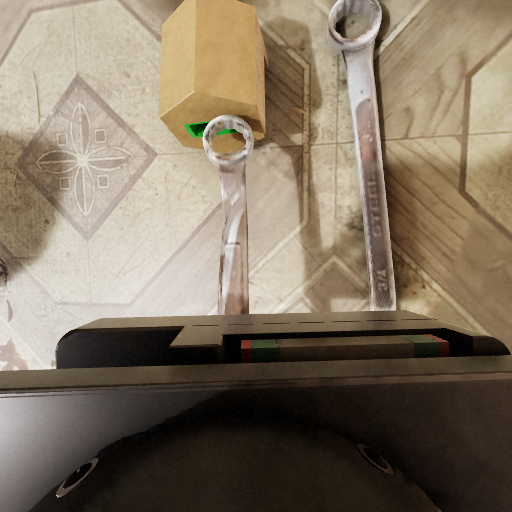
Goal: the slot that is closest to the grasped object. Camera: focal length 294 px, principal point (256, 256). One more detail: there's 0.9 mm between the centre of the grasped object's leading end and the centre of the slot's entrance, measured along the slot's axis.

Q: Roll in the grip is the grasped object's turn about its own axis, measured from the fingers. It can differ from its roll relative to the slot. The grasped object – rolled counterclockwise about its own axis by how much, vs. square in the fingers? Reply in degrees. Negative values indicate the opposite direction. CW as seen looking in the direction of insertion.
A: +3

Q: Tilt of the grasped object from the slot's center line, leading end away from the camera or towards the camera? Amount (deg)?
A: Towards, 4°

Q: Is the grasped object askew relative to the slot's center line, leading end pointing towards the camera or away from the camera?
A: Towards

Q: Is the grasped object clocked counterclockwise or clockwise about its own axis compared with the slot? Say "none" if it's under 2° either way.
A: Clockwise

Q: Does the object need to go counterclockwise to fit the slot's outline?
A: Yes

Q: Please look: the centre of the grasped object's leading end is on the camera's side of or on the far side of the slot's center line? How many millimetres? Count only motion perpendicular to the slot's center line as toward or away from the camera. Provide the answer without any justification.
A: Camera's side, 10 mm

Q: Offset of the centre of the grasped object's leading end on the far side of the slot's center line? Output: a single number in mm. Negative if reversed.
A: -10
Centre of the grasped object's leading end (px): (228, 118)
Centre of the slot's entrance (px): (215, 128)
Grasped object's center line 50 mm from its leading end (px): (229, 222)
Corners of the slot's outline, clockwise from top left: (188, 125), (236, 119), (241, 131), (196, 136)
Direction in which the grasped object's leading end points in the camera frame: [-0.01, -1.00, 0.08]
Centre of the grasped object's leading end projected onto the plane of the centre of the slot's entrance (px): (228, 116)
